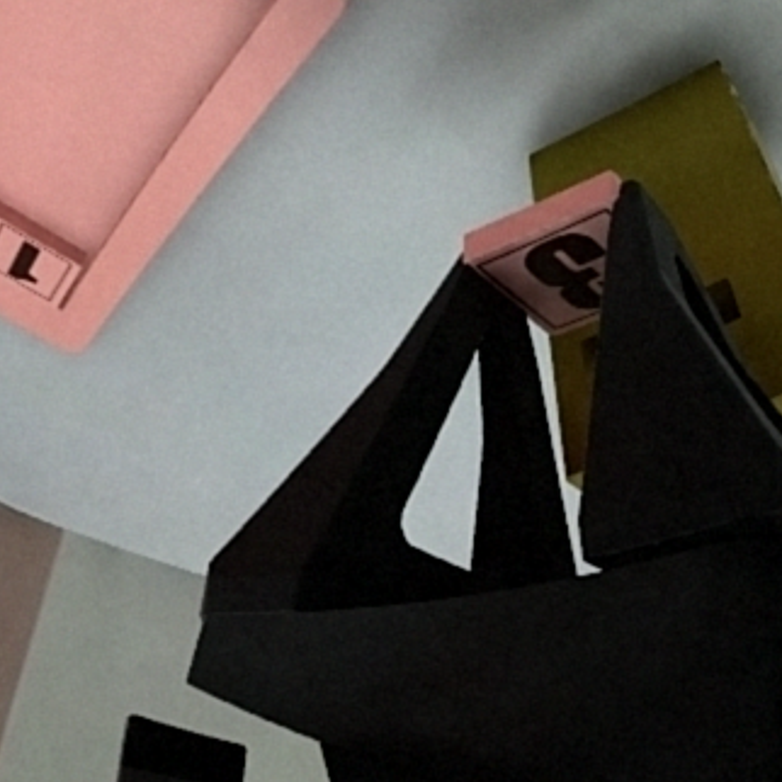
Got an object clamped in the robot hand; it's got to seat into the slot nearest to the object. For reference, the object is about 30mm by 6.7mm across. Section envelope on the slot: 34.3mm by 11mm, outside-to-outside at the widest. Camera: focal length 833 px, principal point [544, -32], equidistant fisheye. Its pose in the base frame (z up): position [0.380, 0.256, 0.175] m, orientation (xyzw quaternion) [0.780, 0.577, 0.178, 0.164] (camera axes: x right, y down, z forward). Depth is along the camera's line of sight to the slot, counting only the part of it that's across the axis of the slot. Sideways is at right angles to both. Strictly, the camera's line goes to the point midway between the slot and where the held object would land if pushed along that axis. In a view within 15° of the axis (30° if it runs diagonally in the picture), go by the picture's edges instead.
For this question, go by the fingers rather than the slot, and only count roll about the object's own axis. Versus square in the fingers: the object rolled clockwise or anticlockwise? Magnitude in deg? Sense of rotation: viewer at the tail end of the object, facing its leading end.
Anticlockwise, 0.6°
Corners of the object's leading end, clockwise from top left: [549, 309], [685, 253], [692, 282], [551, 337]
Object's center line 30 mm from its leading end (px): [534, 218]
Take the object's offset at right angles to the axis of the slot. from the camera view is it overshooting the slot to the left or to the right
to the left
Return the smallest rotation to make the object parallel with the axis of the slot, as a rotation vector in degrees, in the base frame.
[1, -4, -2]
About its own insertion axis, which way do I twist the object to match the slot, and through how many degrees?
Counterclockwise, through 3.7 degrees.
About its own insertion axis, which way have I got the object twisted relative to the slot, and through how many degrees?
Clockwise, through 3.7 degrees.
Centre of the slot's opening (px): [657, 331]
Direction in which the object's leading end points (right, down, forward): [0.52, 0.69, 0.50]
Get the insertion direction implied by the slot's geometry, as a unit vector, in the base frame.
[0.97, 0.24, 0.00]
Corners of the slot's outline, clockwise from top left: [580, 341], [727, 276], [741, 317], [586, 382]
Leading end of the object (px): [618, 297]
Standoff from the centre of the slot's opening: 16 mm
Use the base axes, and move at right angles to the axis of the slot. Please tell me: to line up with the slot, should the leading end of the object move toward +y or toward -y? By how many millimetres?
+y, 1 mm
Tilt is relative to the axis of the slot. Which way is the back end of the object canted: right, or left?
It's canted left.
